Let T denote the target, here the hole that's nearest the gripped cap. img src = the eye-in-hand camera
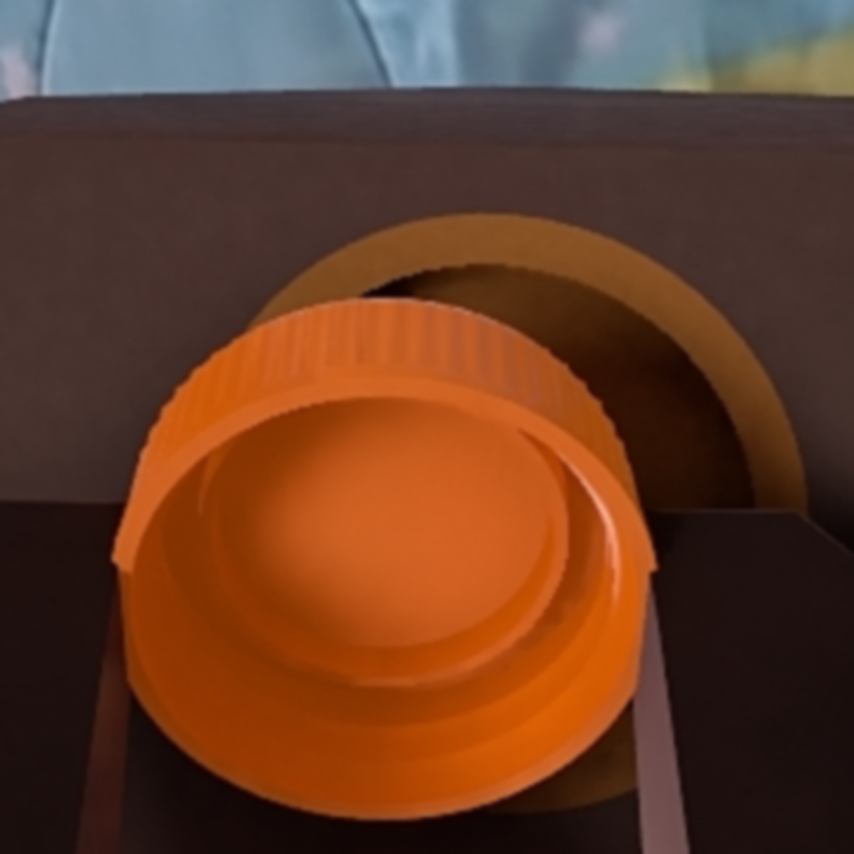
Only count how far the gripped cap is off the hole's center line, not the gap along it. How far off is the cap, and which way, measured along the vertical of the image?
5 mm toward the top
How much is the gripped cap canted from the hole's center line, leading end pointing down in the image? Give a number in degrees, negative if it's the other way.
-17
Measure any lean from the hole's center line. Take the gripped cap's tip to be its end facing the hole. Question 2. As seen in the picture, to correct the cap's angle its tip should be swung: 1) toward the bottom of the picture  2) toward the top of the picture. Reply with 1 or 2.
1
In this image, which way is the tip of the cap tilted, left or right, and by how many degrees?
Left, 12 degrees
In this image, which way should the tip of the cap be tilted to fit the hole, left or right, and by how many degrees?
Right, 12 degrees
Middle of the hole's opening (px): (488, 527)
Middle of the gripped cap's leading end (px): (383, 506)
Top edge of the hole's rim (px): (493, 264)
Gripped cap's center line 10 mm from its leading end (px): (383, 603)
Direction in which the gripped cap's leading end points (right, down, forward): [0.01, -0.57, 0.82]
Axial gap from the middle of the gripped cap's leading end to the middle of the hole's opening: 0.014 m
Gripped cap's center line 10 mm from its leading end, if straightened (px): (346, 555)
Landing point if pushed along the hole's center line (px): (427, 447)
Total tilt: 21°
